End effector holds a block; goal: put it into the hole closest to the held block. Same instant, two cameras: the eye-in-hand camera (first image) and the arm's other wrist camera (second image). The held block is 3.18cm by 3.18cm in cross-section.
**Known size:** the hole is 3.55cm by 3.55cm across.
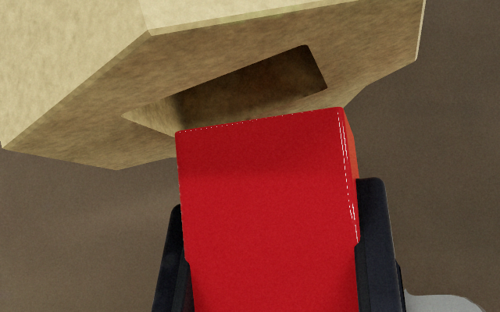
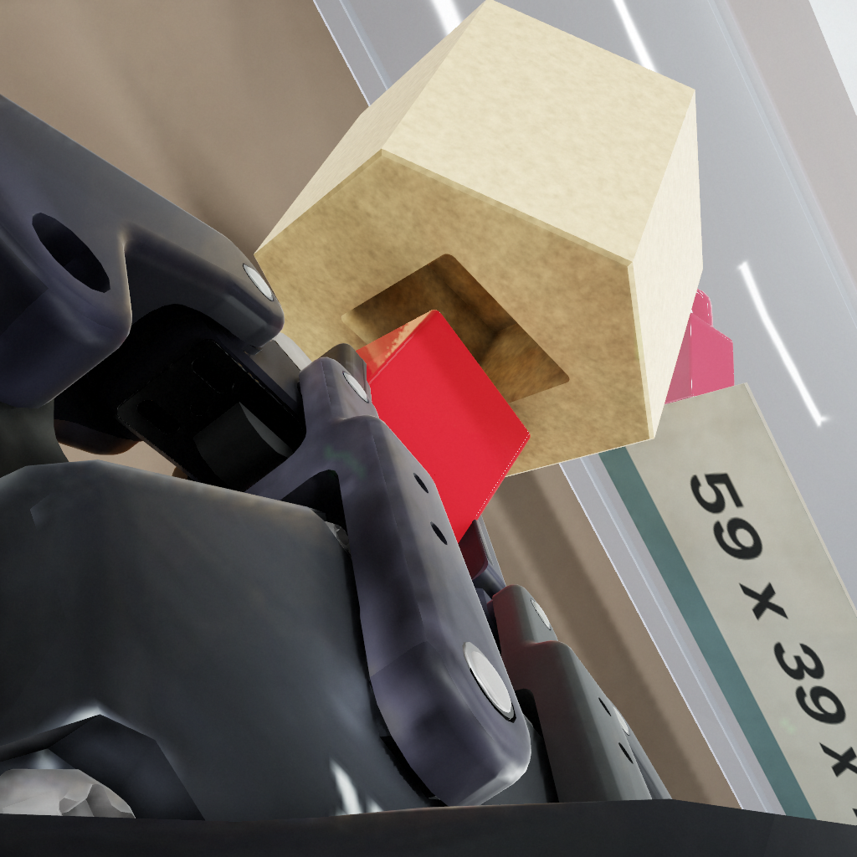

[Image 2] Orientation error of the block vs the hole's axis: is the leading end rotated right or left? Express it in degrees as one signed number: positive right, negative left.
9
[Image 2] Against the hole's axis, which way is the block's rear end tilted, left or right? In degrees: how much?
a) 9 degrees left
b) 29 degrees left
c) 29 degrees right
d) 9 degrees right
a
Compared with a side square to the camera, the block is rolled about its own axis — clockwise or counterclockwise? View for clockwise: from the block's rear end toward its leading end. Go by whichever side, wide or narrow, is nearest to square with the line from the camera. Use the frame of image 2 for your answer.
clockwise
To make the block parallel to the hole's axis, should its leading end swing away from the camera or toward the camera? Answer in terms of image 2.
toward
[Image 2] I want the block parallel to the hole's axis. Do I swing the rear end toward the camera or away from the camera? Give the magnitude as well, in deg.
away, 7 degrees
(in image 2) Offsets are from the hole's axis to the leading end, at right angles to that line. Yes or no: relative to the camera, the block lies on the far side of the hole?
Yes
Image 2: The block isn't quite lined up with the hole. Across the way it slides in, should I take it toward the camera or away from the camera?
toward
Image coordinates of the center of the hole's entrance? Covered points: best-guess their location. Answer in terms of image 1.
(235, 100)
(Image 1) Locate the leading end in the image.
(271, 133)
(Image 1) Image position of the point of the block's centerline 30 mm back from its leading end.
(288, 281)
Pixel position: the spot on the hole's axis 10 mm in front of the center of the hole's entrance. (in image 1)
(250, 147)
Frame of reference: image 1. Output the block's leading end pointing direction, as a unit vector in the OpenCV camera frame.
[-0.10, -0.98, 0.16]
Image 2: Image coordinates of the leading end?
(432, 396)
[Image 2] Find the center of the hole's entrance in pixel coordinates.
(451, 347)
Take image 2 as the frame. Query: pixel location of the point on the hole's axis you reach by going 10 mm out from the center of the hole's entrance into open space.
(432, 384)
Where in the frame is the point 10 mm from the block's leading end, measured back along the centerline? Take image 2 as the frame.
(407, 426)
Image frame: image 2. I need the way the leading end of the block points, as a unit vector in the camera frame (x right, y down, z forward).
[0.48, -0.61, 0.63]
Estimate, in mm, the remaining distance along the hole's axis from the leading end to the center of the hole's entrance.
8 mm
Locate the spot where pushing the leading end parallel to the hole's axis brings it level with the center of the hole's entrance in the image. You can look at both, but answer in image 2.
(445, 369)
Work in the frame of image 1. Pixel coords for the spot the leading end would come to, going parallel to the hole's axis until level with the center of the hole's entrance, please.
(260, 99)
